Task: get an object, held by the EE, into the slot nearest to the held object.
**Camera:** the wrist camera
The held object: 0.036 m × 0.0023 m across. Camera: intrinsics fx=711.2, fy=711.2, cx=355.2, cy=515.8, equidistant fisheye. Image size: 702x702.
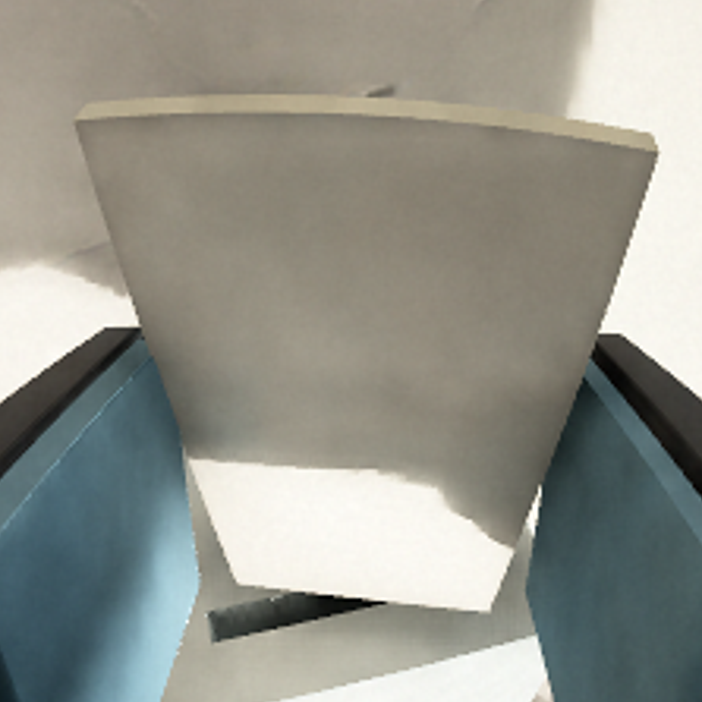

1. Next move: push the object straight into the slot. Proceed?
Not yet. Tilt the object's tail end 5.2 deg away from the camera, pivoting on its leading end. Turn it 21.9 deg counterclockwise, as seen from its tail end. Move the object 3.7 mm left and 1.4 mm away from the camera. Then guide it straight in.

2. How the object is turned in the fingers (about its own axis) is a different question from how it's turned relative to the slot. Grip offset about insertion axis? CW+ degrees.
+5.7°
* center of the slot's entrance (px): (337, 598)
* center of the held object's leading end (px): (362, 591)
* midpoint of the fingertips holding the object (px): (360, 473)
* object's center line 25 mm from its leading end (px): (361, 502)
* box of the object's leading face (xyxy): [236, 569, 489, 612]
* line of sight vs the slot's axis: 27.6 deg
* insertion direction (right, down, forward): [0.02, 0.56, 0.83]
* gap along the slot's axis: 4.5 mm
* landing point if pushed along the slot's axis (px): (362, 605)
